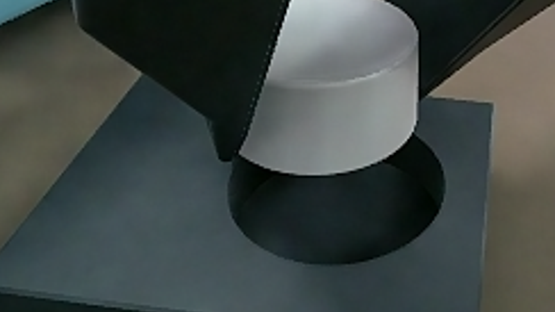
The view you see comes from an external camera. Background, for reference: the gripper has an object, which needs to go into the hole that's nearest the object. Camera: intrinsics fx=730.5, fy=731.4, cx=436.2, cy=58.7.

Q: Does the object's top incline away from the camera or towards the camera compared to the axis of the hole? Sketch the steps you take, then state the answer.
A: Leading end at [321, 114]
10 mm back along its center line: [319, 73]
If it were straight, that would be at [319, 74]
The difference has a component of 1.5 px away from the camera
At about 2.85 px/mm, that's 1.5 / 2.85 = 0.5 mm
Its top leans asin(0.5 / 10) = 3° that way, so its leading end points towards the camera
So: away
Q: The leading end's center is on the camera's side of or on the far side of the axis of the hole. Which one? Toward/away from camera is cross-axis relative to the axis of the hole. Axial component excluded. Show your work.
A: Leading end at [321, 114], hole at [338, 180]
Gap along the axis ≈ 5.3 mm
Pushed straight in, it lands at [322, 135]
Its miss has a component of 46.4 px away from the camera
Scale that way ≈ 3.26 px/mm
Offset = 46.4 / 3.26 = 14.2 mm
So: far side
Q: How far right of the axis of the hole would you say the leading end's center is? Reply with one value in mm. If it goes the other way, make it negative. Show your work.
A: Leading end at [321, 114], hole at [338, 180]
Gap along the axis ≈ 5.3 mm
Pushed straight in, it lands at [322, 135]
Its miss has a component of 13.9 px left
Scale that way ≈ 5.01 px/mm
Offset = 13.9 / 5.01 = 2.8 mm
So: -2.8
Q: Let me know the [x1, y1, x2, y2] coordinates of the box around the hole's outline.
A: [227, 115, 445, 264]
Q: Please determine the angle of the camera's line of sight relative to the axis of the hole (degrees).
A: 47
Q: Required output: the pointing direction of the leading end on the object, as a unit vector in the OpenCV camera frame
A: [-0.04, 0.86, 0.50]
